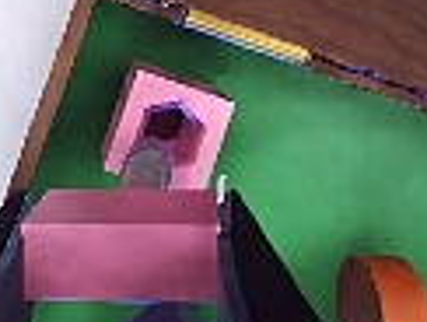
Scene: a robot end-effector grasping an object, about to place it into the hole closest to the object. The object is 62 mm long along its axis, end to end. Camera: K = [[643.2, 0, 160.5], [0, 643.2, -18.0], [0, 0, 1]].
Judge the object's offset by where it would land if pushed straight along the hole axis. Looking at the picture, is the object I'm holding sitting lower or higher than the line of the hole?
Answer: lower

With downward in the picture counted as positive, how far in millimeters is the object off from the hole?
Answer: +5 mm

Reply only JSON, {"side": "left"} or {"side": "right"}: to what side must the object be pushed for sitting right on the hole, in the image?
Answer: {"side": "right"}

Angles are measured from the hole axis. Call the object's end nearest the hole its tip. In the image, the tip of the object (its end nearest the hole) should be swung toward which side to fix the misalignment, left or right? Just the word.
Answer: left

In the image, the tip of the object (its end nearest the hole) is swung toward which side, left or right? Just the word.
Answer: right

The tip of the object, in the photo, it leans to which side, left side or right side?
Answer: right
